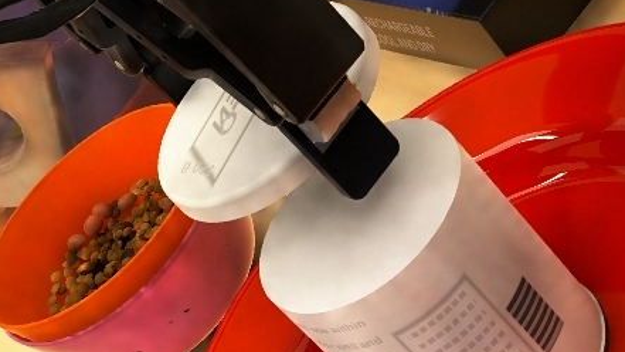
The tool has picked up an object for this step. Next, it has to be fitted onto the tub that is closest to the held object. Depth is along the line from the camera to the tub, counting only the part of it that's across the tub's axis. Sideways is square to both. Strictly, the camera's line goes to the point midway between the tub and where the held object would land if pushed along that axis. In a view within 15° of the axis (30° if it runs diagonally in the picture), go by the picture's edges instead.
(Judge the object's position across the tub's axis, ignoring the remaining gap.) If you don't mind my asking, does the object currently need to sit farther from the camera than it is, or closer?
closer
